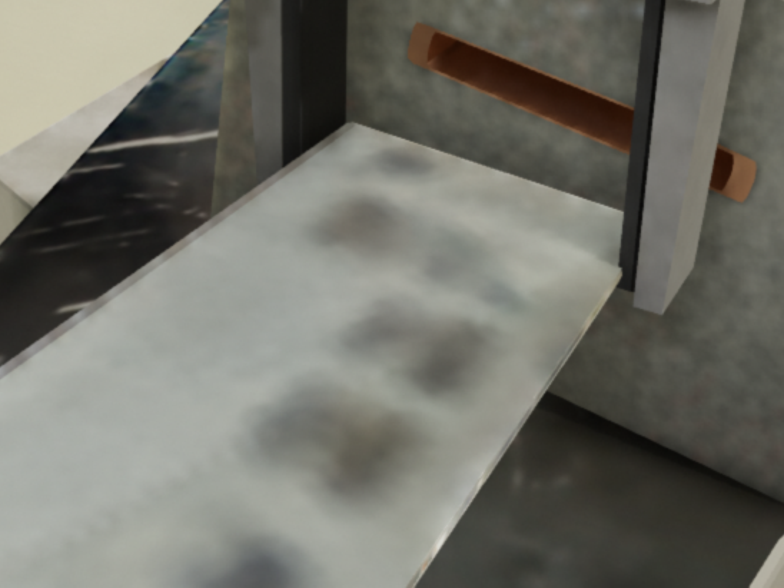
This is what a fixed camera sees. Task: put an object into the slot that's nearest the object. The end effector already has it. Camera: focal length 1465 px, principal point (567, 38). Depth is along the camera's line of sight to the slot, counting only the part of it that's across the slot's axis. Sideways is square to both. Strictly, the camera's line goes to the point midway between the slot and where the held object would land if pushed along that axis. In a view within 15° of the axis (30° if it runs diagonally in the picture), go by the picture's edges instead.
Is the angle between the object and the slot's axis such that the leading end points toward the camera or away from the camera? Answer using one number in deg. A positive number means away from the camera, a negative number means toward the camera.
6
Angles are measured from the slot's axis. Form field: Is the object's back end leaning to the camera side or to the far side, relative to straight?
The back end leans 6° to the camera side.
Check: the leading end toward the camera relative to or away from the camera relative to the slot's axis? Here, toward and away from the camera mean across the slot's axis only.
Away
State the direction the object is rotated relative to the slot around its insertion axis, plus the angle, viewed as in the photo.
counterclockwise, 3°
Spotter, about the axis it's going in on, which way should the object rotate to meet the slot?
Clockwise
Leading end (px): (495, 176)
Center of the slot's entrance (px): (575, 107)
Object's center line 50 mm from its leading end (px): (327, 342)
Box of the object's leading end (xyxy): [346, 123, 654, 233]
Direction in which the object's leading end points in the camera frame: [0.35, -0.30, 0.89]
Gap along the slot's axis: 20.8 mm
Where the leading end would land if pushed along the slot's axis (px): (556, 119)
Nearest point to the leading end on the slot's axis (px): (515, 164)
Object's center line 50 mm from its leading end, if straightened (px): (299, 362)
